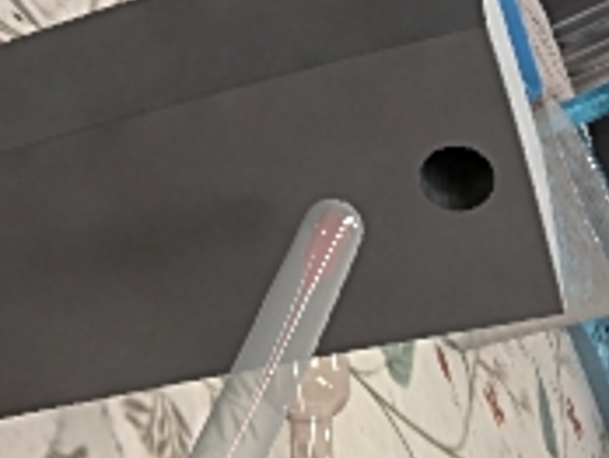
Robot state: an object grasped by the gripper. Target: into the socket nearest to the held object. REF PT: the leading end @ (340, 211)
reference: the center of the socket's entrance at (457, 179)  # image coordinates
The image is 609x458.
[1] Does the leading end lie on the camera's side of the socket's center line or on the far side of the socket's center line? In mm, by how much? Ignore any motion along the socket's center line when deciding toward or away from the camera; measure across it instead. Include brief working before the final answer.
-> Leading end at (340, 211), socket at (457, 179)
Gap along the axis ≈ 3.3 mm
Pushed straight in, it lands at (342, 191)
Its miss has a component of 17.6 px away from the camera
Scale that way ≈ 9.51 px/mm
Offset = 17.6 / 9.51 = 1.9 mm
Answer: Far side, 1.9 mm
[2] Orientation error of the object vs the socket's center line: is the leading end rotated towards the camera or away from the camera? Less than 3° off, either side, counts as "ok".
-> Towards
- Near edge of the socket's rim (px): (458, 145)
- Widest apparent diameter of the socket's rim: 76 px
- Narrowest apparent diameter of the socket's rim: 65 px
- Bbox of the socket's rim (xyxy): [418, 145, 494, 211]
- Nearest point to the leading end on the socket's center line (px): (458, 199)
